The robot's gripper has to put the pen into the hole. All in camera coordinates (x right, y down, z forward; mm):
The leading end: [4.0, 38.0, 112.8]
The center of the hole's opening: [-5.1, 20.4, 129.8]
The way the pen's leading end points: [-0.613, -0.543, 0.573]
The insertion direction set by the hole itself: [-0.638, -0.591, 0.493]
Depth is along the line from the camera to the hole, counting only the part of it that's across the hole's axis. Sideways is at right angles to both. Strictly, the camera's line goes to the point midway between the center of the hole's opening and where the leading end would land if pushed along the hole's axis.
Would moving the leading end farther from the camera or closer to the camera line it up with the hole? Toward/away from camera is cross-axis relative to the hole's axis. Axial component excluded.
farther

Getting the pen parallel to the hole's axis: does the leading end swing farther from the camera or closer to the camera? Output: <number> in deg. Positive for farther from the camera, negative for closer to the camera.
-5.5

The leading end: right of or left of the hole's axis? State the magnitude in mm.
left, 8 mm
